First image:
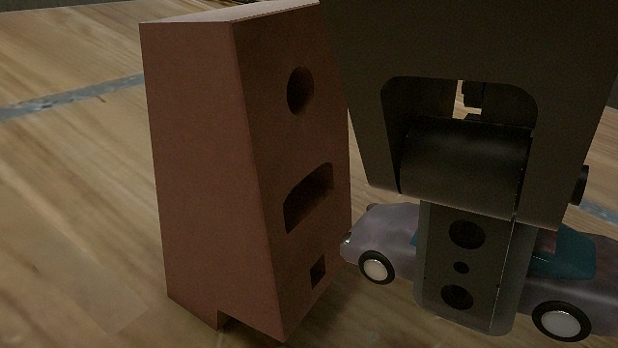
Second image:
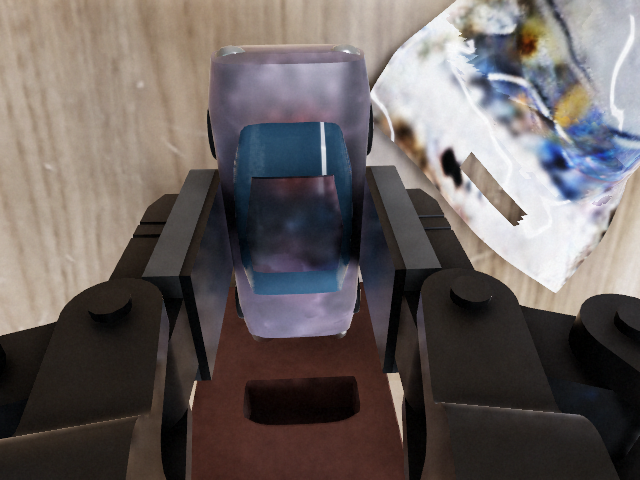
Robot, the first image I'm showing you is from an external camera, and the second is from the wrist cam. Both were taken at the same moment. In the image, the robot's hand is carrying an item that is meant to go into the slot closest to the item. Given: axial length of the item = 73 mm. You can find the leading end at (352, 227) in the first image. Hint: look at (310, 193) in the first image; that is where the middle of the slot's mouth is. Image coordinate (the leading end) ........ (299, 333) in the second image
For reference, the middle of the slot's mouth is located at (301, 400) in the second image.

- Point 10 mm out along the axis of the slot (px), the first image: (337, 199)
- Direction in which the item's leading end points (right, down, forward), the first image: [-0.84, -0.13, 0.53]
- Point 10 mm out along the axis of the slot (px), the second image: (301, 375)
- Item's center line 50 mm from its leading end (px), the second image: (293, 165)
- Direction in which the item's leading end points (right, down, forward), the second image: [0.00, 0.78, 0.63]
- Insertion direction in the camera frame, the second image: [0.00, 0.82, 0.58]
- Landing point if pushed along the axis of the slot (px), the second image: (301, 371)
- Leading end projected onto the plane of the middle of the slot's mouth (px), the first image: (312, 216)
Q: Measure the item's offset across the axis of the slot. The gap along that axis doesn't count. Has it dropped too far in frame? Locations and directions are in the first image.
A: Yes
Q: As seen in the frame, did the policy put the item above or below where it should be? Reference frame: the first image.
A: Below
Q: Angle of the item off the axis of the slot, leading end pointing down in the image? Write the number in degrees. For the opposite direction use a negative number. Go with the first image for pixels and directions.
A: 3
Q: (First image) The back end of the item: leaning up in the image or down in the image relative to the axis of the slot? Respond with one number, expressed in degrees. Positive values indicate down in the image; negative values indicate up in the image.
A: -3
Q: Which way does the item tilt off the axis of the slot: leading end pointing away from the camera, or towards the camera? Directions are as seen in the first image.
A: Away
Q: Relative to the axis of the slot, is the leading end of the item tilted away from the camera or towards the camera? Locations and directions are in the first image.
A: Away
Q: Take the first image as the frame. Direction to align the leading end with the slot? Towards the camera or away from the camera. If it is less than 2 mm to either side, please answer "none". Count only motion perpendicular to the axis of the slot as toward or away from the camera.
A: Towards
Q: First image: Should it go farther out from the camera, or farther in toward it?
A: Farther in toward the camera, 6 mm.
